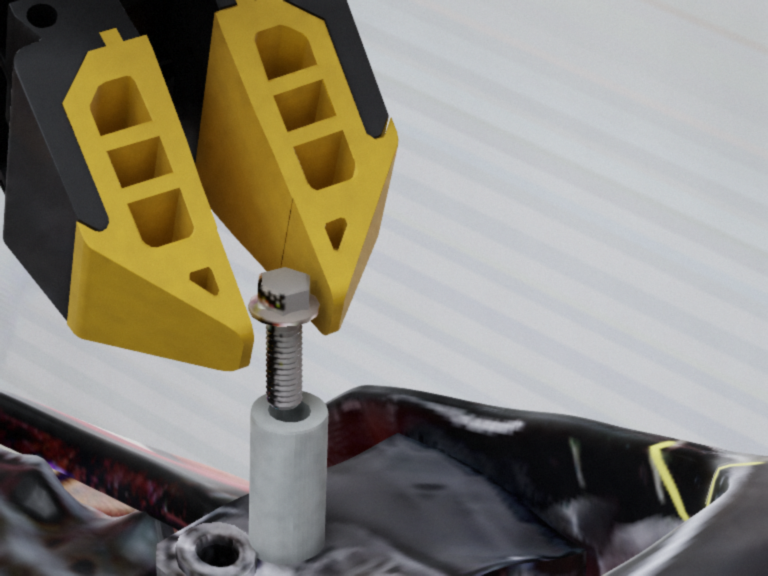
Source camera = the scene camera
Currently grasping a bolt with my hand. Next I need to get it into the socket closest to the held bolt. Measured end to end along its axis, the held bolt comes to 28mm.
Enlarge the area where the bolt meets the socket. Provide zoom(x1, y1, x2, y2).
zoom(150, 260, 360, 470)
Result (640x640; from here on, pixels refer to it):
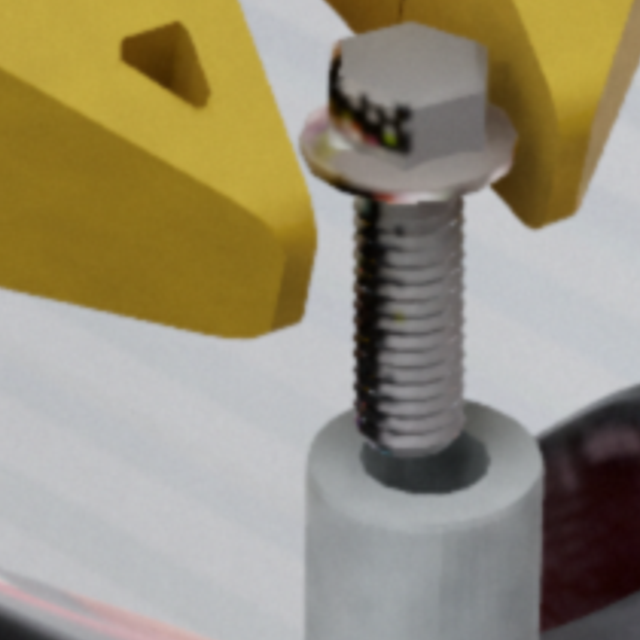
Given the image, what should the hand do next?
Swing the bolt's tail end 2 deg toward the viewer, pivoting on its bottom. Move the bolt 1.0 mm to the right. Then push it straight in.
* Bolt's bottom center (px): (409, 435)
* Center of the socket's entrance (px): (425, 458)
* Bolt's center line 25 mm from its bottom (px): (403, 94)
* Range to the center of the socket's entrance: 58.8 cm
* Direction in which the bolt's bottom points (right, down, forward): [0.00, 0.88, 0.48]
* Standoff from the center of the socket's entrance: 2.0 mm
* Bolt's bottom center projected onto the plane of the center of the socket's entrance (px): (409, 461)
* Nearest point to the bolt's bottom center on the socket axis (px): (425, 432)
